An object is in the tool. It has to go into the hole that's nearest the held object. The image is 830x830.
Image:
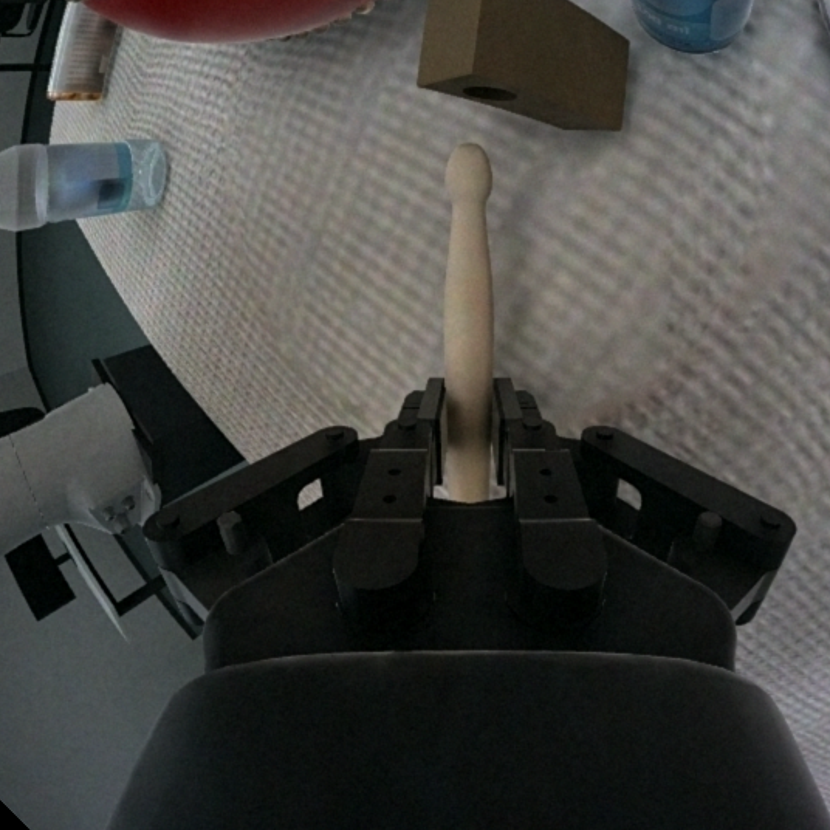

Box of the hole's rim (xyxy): [462, 86, 517, 100]
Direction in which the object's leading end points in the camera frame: [0.00, -0.92, -0.39]
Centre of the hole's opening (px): [489, 93]
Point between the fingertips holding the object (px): [469, 410]
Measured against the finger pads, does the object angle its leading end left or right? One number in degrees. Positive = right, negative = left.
0
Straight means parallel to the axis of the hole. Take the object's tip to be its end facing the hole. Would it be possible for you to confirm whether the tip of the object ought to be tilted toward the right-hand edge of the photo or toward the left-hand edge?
It ought to be tilted toward the right-hand edge.
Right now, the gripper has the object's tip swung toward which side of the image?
Left
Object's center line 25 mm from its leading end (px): [469, 228]
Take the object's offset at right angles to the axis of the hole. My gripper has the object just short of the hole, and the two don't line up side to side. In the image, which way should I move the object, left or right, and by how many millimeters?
Right, 4.1 mm
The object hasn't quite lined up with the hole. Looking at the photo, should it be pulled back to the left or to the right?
It should be pulled back to the right.
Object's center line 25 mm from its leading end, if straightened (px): [459, 228]
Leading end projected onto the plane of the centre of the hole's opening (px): [474, 98]
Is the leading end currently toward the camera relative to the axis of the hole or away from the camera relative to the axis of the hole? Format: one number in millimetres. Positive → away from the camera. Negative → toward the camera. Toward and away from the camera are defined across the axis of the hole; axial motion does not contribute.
8.2
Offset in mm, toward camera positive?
-8.2 mm
